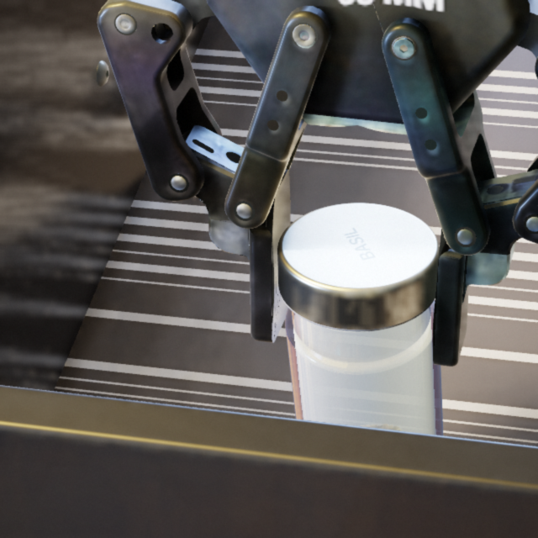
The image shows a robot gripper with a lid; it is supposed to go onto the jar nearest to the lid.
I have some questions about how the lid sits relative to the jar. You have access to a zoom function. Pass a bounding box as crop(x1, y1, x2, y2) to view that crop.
crop(270, 180, 520, 430)
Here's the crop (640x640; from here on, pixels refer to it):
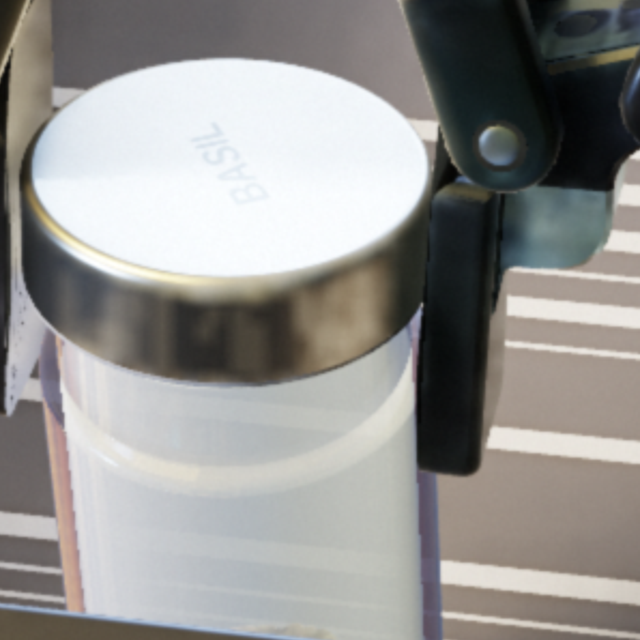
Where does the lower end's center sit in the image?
(226, 269)
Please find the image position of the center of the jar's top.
(233, 340)
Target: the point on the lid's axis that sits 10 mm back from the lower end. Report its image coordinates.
(226, 193)
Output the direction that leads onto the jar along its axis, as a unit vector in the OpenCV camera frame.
[0.09, 0.73, 0.68]
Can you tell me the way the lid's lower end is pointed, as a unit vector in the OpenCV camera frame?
[0.03, 0.83, 0.56]
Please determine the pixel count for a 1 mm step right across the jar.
9.0
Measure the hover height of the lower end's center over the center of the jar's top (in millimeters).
12.7 mm
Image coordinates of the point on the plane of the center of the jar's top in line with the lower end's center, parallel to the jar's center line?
(232, 351)
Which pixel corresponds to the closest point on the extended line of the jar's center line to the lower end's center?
(227, 257)
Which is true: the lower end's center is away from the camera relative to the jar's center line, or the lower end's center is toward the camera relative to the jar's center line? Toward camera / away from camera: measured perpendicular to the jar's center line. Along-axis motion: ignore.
Toward
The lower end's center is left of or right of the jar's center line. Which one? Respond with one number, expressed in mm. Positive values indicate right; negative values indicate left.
-0.2
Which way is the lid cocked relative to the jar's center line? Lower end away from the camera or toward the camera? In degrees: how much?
Toward, 9°
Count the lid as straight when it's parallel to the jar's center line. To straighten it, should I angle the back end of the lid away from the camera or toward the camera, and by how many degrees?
Toward the camera, 9 degrees
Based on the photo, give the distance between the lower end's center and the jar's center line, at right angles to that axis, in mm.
1.8 mm
